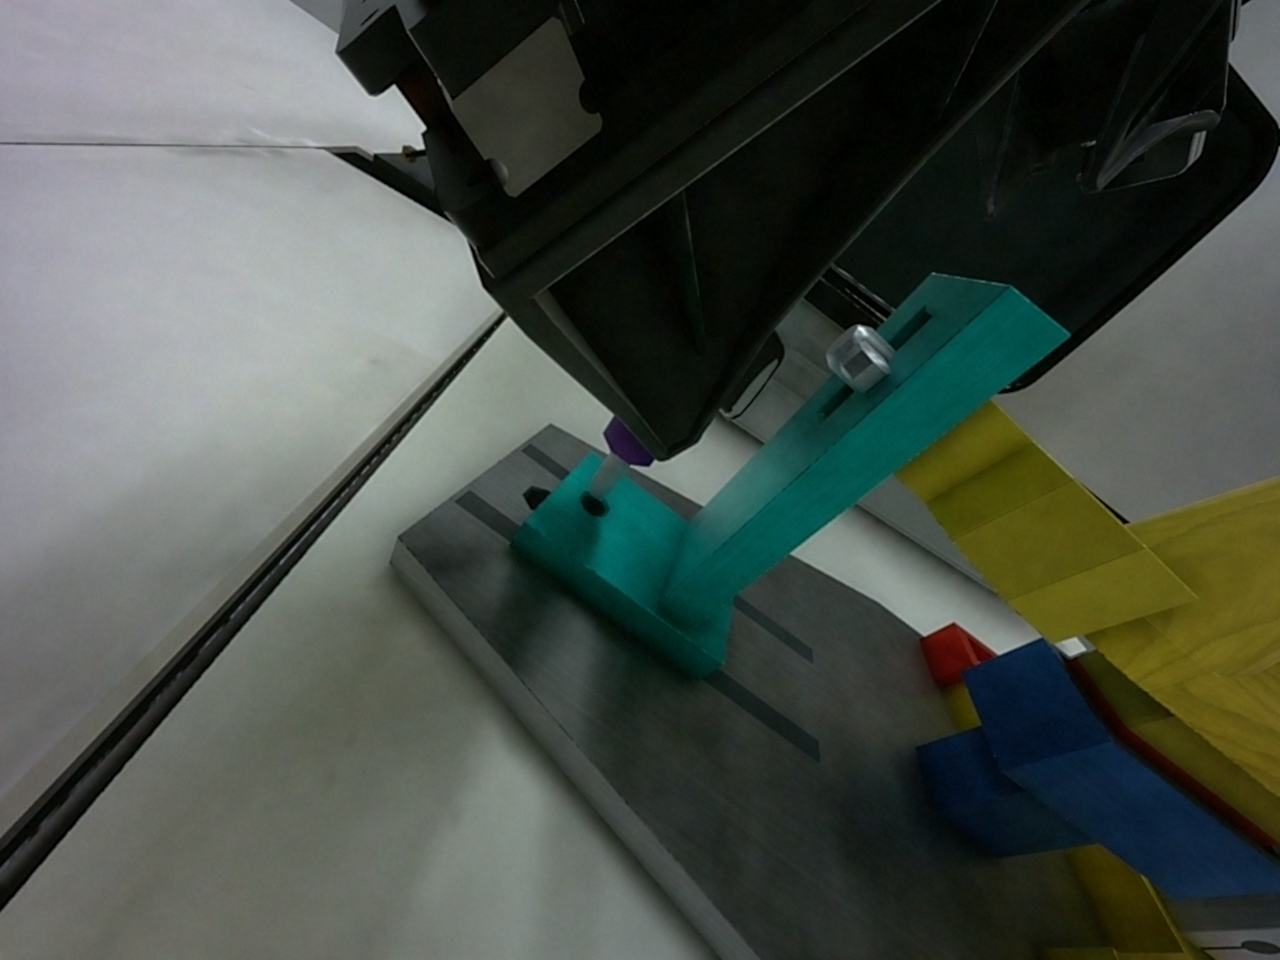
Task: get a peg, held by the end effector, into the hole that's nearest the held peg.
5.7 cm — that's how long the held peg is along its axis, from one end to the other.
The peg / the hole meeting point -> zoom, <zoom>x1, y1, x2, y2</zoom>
<zoom>550, 410, 680, 540</zoom>
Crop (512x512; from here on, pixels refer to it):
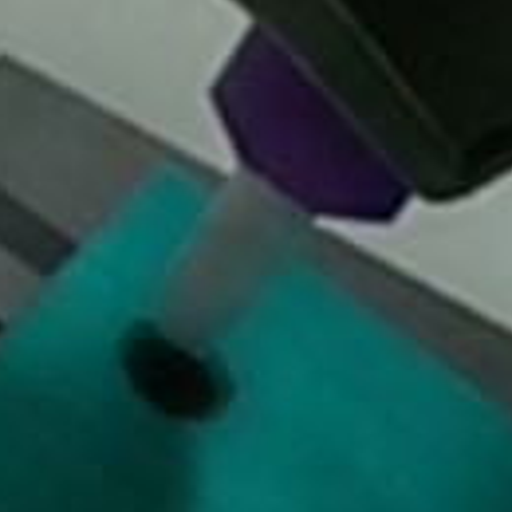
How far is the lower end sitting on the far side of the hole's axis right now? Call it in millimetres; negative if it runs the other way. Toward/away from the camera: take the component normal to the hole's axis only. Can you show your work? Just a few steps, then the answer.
Lower end at (180, 330), hole at (177, 368)
Gap along the axis ≈ 3.9 mm
Pushed straight in, it lands at (160, 357)
Its miss has a component of 0.0 px away from the camera
Scale that way ≈ 7.13 px/mm
Offset = 0.0 / 7.13 = 0.0 mm
So: 0.0
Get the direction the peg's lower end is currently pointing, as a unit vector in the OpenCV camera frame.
[-0.51, 0.66, 0.56]
